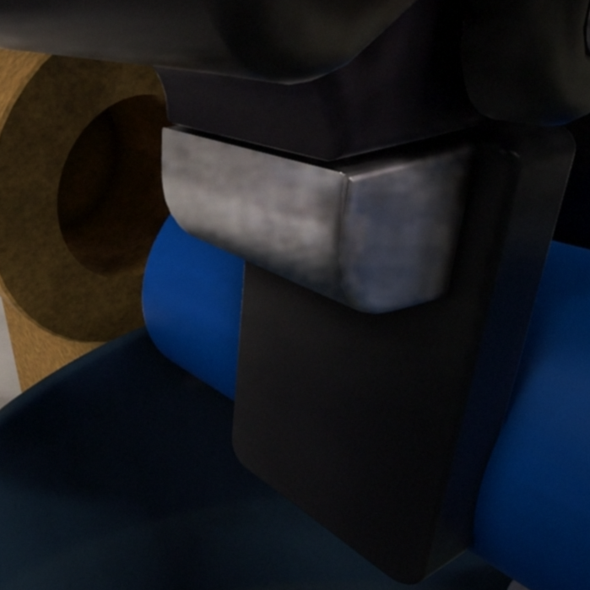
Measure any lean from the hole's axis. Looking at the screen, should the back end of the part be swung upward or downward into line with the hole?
downward
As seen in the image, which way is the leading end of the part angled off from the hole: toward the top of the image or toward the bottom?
bottom
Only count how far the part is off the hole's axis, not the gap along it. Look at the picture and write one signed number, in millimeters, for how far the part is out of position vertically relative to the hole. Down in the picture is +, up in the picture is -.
+5.9 mm
